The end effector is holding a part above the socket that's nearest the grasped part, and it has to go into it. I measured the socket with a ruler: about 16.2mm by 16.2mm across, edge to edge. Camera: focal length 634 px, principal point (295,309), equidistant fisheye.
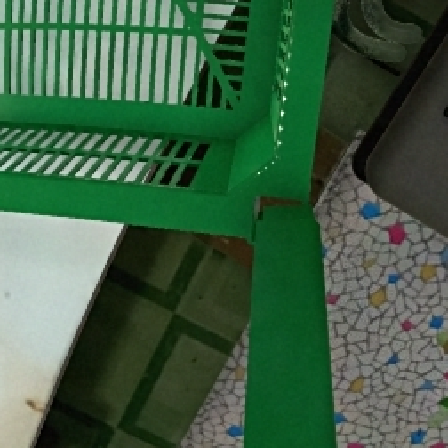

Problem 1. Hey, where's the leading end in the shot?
(289,225)

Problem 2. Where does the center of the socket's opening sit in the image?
(277,221)

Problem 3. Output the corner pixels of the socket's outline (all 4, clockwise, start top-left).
(255,195), (305,201), (299,248), (250,241)

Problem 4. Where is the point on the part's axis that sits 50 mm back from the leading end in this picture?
(290,332)

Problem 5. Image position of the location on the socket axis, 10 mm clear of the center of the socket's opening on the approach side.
(275,232)

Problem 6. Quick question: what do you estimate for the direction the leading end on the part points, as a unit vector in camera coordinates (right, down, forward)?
[-0.01, -0.65, 0.76]

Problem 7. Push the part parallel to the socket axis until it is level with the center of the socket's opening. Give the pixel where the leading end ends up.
(289,222)

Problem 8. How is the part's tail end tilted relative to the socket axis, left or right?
right

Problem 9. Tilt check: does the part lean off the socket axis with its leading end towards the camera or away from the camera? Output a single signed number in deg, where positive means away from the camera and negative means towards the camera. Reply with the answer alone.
-13

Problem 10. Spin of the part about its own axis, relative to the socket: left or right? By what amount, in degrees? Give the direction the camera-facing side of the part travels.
left, 8 degrees
